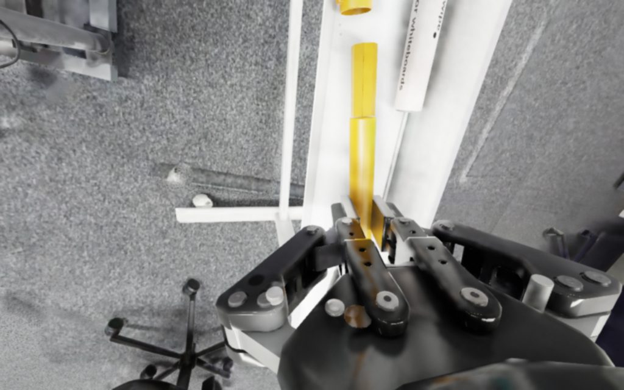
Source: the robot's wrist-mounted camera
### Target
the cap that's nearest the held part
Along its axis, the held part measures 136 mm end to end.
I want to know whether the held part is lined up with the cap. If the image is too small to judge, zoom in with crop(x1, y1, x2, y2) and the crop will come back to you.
crop(310, 0, 460, 150)
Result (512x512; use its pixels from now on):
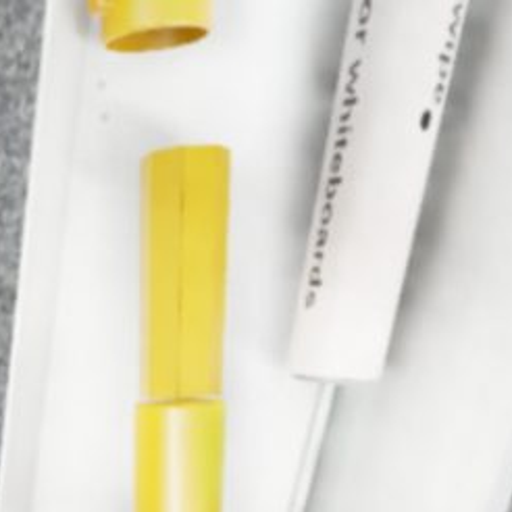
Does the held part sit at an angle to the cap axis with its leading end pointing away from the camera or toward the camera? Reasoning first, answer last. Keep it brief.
If it were straight, the held part would be seen about 86° from end-on
It's seen about 80° from end-on
Its back end leans 86 - 80 = 6° toward the camera, so its leading end points away from the camera
Answer: away
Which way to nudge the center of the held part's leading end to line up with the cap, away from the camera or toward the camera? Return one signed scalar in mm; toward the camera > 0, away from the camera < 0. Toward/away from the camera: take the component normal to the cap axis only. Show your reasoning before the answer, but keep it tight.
Leading end at [185, 154], cap at [156, 39]
Gap along the axis ≈ 14.7 mm
Pushed straight in, it lands at [186, 37]
Its miss has a component of 2.2 px away from the camera
Scale that way ≈ 1.45 px/mm
Offset = 2.2 / 1.45 = 1.5 mm
Answer: 1.5
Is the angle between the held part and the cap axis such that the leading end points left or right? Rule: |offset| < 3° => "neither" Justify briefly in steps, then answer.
Leading end at [185, 154]
50 mm back along its center line: [177, 481]
If it were straight, that would be at [180, 475]
The difference has a component of 2.6 px left
At about 5.69 px/mm, that's 2.6 / 5.69 = 0.5 mm
Its back end leans asin(0.5 / 50) = 1° that way, so its leading end points right
Answer: neither
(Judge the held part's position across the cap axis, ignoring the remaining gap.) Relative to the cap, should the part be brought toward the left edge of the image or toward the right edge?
It should be brought toward the left edge.
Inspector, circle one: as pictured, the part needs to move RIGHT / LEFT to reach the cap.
Left
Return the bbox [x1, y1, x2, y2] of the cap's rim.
[105, 26, 208, 51]
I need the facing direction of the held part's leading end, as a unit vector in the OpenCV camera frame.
[-0.05, -0.93, -0.36]
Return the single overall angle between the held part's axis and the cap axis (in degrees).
6°
